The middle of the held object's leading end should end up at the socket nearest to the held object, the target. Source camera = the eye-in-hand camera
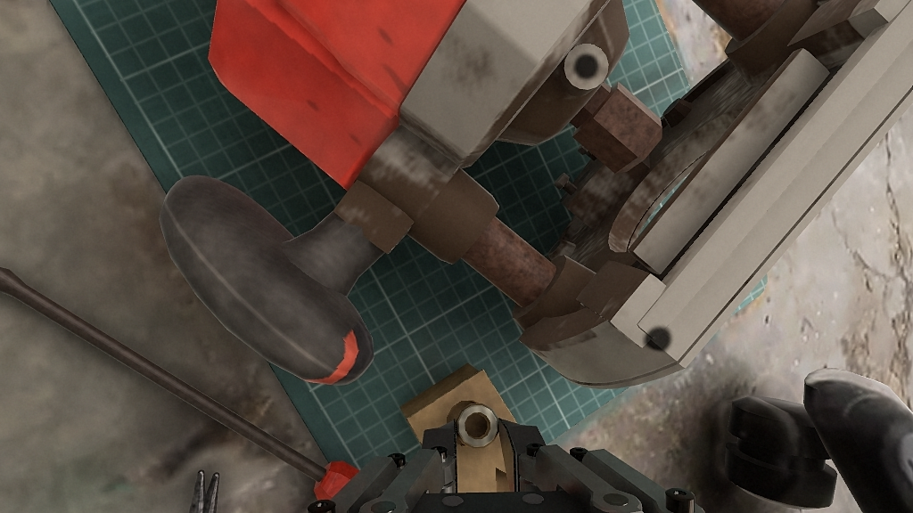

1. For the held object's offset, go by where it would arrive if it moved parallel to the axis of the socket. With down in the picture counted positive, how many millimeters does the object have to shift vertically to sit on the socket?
-0.9 mm
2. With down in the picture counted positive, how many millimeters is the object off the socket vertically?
0.9 mm
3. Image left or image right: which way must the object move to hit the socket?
Image left
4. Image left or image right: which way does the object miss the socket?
Image right
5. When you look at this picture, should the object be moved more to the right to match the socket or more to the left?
left
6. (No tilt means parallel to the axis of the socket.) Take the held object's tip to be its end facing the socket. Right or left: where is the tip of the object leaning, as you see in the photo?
right
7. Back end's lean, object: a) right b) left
b
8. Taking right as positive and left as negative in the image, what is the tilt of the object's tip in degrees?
5°
